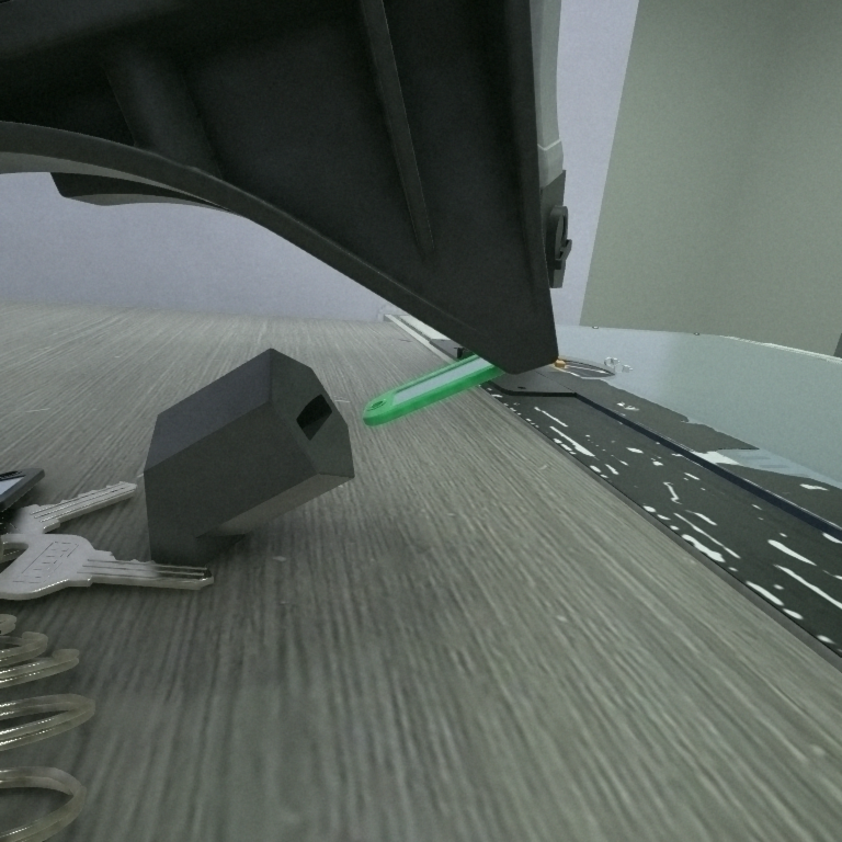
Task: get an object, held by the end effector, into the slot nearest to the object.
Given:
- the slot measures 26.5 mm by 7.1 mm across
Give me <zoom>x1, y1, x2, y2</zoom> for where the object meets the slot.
<zoom>220, 280, 550, 610</zoom>
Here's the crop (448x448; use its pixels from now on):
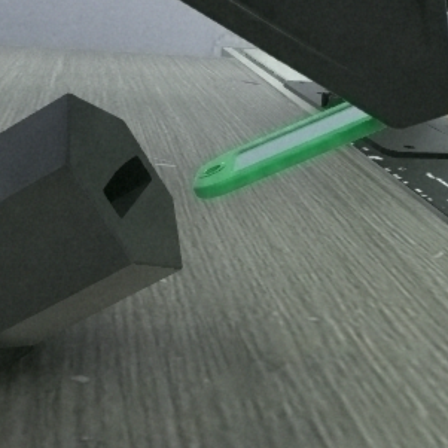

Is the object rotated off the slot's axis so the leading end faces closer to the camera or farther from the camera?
Closer

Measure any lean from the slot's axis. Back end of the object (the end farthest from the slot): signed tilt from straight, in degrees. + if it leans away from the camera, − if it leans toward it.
4.6°

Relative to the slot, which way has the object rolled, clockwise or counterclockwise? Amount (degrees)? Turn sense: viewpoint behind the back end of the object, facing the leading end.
1.6 degrees counterclockwise

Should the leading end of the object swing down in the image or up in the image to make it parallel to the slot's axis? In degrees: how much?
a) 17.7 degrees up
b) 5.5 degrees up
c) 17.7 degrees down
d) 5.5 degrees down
d

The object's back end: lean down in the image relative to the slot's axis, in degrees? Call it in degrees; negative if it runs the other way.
5.5

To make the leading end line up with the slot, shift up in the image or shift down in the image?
Up

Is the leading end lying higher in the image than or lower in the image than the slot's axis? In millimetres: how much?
6.5 mm lower
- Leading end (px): (196,184)
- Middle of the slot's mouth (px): (129,183)
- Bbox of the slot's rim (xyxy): [104, 155, 151, 218]
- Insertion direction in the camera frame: [-0.87, 0.45, 0.19]
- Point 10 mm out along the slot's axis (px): (170,160)
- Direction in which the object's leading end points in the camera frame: [-0.92, 0.38, 0.10]
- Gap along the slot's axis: 13.1 mm
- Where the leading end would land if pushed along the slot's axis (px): (140,214)
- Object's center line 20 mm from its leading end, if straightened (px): (286,135)
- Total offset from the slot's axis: 7.2 mm
